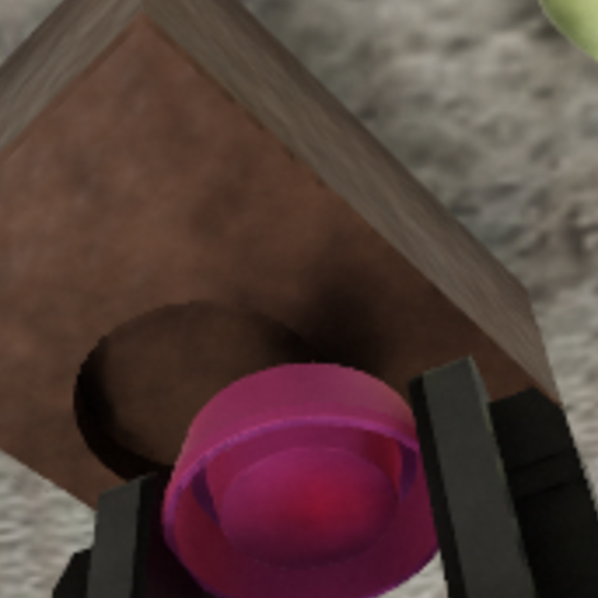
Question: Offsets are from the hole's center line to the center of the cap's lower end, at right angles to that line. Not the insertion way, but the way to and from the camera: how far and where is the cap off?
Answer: 14 mm too close to the camera

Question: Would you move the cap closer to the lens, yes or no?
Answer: No

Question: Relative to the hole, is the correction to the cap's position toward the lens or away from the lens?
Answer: Away from the lens

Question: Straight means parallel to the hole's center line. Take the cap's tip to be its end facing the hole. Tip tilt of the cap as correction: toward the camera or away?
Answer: As correction, the tip should be tilted 3° away from the camera.

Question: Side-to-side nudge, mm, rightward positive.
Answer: -11 mm
